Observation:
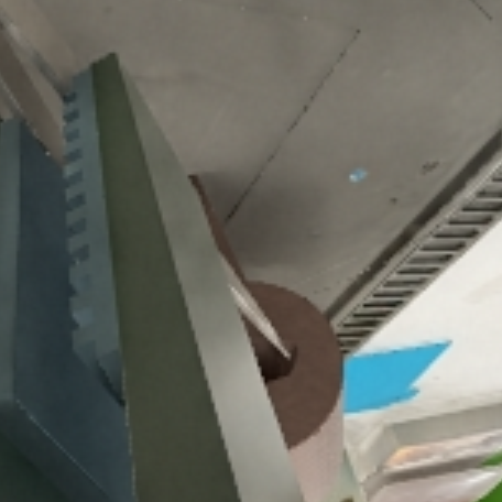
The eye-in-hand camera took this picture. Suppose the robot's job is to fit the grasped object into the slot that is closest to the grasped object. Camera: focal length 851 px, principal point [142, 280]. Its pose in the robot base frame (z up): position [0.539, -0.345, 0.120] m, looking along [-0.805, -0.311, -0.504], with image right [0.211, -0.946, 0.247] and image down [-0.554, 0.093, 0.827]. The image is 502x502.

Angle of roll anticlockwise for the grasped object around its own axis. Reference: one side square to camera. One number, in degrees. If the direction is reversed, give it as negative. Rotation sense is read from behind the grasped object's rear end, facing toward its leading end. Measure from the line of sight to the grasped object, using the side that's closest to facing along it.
-21
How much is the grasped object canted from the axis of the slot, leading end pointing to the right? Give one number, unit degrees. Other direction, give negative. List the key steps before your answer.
Leading end at [241, 369]
50 mm back along its center line: [141, 225]
If it were straight, that would be at [205, 236]
The difference has a component of 60.3 px to the left
At about 6.99 px/mm, that's 60.3 / 6.99 = 8.6 mm
Its rear end leans asin(8.6 / 50) = 10° that way, so its leading end points to the right
Final answer: +10
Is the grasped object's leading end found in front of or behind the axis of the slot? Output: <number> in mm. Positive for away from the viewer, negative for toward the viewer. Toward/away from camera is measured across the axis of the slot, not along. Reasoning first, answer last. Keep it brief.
Leading end at [241, 369], slot at [244, 365]
Gap along the axis ≈ 10.4 mm
Pushed straight in, it lands at [246, 389]
Its miss has a component of 23.0 px toward the viewer
Scale that way ≈ 4.6 px/mm
Offset = 23.0 / 4.6 = 5.0 mm
Final answer: -5.0
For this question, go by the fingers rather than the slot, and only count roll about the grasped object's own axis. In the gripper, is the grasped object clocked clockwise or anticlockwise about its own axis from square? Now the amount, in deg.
6° clockwise
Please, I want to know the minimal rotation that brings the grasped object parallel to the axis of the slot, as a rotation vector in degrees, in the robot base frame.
[3, -6, -9]
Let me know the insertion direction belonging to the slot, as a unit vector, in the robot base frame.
[-0.91, -0.41, 0.00]
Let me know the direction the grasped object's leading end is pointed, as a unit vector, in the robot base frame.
[-0.82, -0.55, 0.12]
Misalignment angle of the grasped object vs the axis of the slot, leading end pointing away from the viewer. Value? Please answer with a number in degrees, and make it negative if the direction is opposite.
-6
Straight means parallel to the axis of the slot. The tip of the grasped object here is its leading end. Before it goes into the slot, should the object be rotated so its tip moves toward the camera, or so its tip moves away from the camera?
It should be rotated so its tip moves away from the camera.
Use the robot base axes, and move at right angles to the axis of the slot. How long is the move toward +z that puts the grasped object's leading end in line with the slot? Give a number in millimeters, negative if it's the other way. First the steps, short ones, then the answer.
Move to the right ≈ 0.9 mm, along [0.41, -0.91, 0.08]
Move away from the viewer ≈ 5.0 mm, along [0.03, -0.07, -1.00]
z: 0.9 × 0.08 + 5.0 × -1.0 = -4.9 mm
Final answer: -4.9
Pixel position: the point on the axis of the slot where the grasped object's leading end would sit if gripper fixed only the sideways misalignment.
[239, 345]
